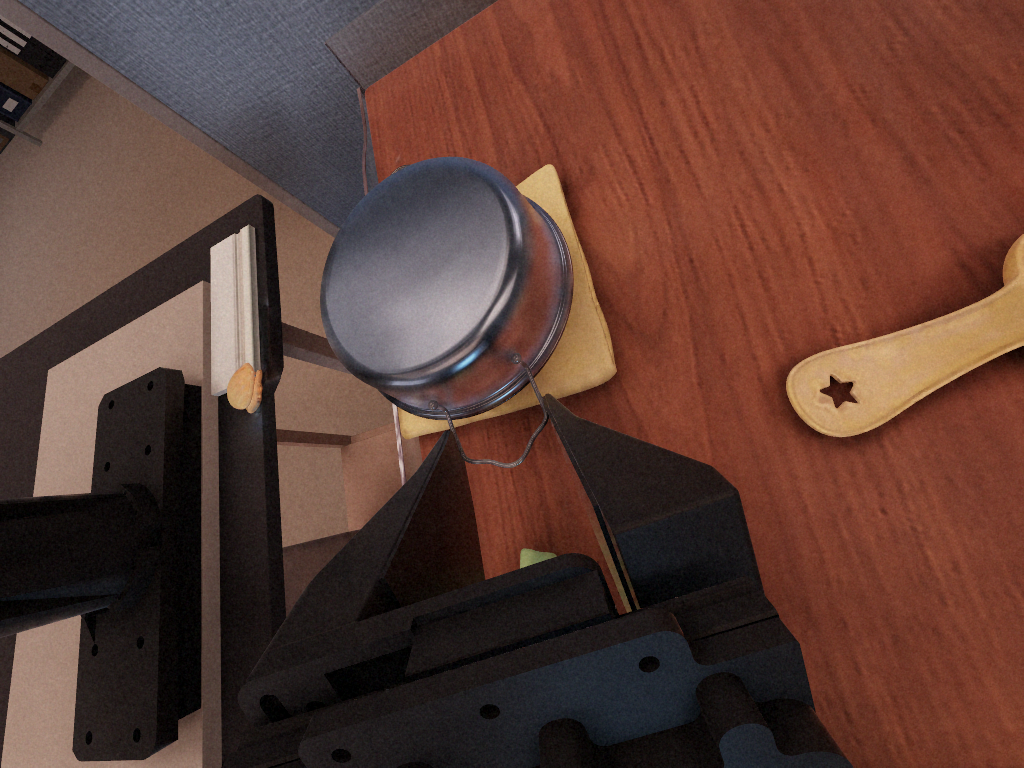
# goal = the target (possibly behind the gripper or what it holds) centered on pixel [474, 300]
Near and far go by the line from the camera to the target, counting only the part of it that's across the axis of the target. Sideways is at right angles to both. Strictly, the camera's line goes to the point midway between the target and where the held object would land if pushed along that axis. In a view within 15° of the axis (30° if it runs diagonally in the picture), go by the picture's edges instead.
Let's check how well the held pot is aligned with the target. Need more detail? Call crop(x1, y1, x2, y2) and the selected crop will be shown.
crop(170, 150, 660, 640)
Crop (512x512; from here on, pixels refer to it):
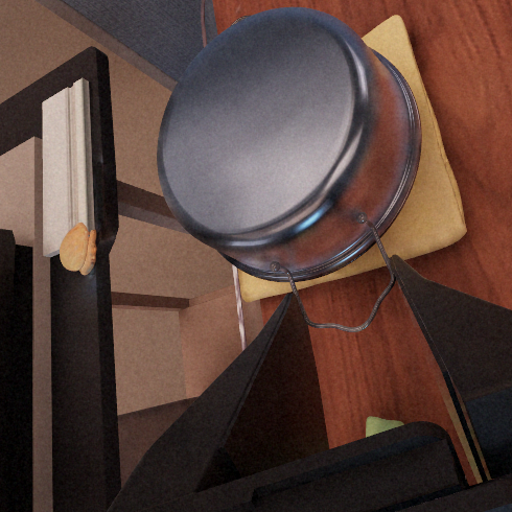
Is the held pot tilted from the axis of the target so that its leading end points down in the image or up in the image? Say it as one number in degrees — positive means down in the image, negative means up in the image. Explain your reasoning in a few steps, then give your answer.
Leading end at (298, 156)
30 mm back along its center line: (252, 120)
If it were straight, that would be at (252, 122)
The difference has a component of 0.9 px up in the image
At about 3.06 px/mm, that's 0.9 / 3.06 = 0.3 mm
Its tail end leans asin(0.3 / 30) = 1° that way, so its leading end points down in the image
Answer: 1
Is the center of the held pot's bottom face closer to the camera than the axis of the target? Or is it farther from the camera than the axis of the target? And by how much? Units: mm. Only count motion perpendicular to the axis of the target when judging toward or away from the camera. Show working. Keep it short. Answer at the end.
Leading end at (298, 156), target at (318, 157)
Gap along the axis ≈ 19.7 mm
Pushed straight on, it lands at (320, 173)
Its miss has a component of 11.9 px closer to the camera
Scale that way ≈ 1.9 px/mm
Offset = 11.9 / 1.9 = 6.3 mm
Answer: 6.3 mm closer
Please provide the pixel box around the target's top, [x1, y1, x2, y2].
[212, 12, 465, 299]
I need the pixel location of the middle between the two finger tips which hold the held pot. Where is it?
(348, 289)
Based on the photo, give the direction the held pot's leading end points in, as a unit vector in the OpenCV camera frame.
[0.37, 0.20, 0.91]
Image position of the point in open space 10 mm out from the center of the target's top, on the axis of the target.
(307, 148)
